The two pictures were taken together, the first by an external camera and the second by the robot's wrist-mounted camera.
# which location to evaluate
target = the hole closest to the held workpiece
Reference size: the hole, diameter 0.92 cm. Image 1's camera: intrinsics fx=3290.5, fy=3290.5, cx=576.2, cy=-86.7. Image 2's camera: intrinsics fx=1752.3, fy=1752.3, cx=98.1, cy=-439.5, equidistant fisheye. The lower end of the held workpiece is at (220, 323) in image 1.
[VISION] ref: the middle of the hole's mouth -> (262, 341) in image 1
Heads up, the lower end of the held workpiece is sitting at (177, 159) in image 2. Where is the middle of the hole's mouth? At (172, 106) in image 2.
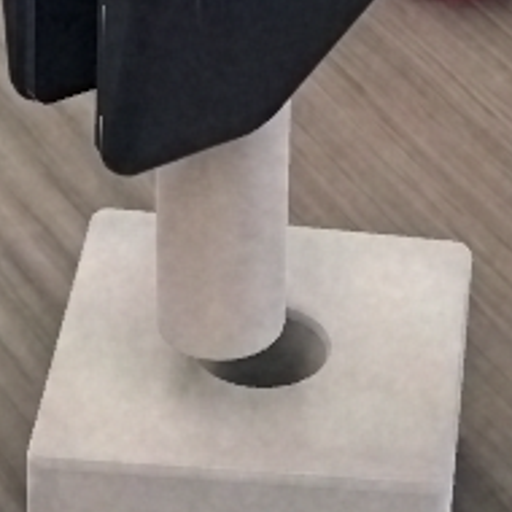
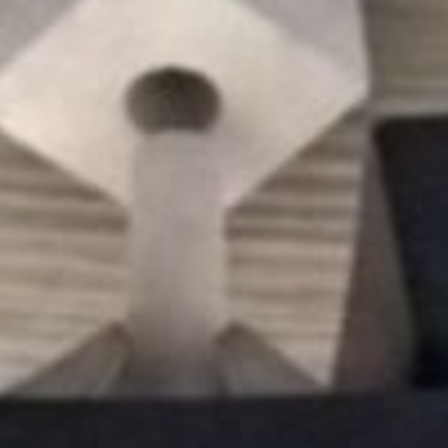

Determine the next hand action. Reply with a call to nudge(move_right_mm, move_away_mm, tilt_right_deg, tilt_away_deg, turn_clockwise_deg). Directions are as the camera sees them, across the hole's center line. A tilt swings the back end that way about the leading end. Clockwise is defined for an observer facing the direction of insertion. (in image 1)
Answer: nudge(3.0, 2.7, 1, 1, 0)
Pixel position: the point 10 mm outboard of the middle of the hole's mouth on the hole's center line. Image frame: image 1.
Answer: (267, 226)
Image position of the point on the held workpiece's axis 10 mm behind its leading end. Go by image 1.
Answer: (221, 206)
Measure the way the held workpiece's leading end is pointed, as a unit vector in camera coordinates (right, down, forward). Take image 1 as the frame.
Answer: [-0.06, 0.86, 0.50]
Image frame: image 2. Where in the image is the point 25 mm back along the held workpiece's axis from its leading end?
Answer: (175, 356)
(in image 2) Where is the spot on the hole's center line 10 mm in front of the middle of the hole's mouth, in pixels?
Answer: (171, 176)
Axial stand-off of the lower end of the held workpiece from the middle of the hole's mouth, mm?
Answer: 4 mm
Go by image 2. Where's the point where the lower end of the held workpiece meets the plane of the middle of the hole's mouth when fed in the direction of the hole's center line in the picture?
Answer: (177, 135)
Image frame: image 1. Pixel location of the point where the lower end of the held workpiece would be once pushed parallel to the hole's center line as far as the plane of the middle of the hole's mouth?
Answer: (218, 363)
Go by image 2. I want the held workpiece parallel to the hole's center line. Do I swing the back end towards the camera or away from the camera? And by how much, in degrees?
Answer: towards, 2 degrees
